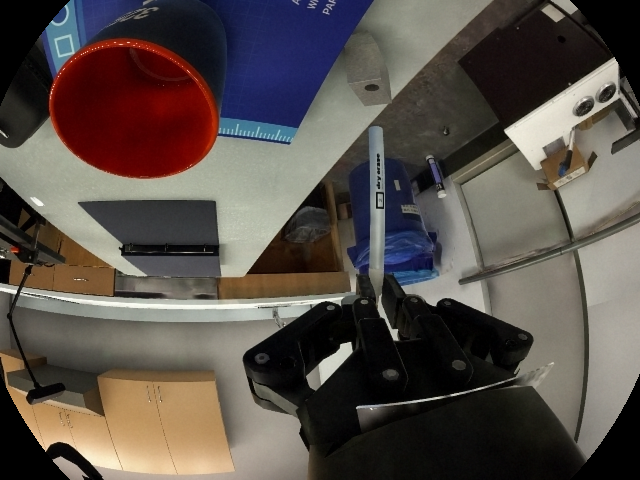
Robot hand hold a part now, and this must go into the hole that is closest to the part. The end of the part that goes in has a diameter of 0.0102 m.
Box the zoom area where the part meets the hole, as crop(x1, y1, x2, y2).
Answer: crop(330, 60, 470, 200)
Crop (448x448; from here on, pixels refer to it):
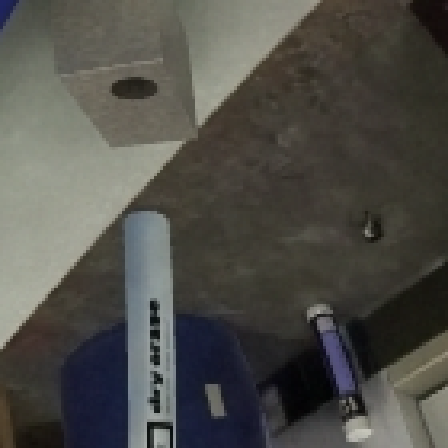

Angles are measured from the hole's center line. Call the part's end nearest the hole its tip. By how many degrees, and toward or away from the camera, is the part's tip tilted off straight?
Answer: 5 degrees, away from the camera.

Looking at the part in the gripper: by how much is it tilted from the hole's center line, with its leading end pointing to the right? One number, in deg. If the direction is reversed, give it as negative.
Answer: 0

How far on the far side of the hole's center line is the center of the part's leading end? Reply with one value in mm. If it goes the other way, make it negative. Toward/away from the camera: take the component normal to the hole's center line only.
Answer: 1.6
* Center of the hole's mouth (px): (134, 89)
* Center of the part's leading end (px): (145, 219)
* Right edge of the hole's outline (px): (157, 88)
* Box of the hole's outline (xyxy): [110, 77, 157, 99]
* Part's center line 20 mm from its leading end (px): (149, 300)
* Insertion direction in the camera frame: [-0.02, -0.99, -0.12]

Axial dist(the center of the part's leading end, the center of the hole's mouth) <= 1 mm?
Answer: No
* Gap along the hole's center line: 33.7 mm
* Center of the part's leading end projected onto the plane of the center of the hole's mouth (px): (135, 92)
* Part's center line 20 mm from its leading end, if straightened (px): (150, 302)
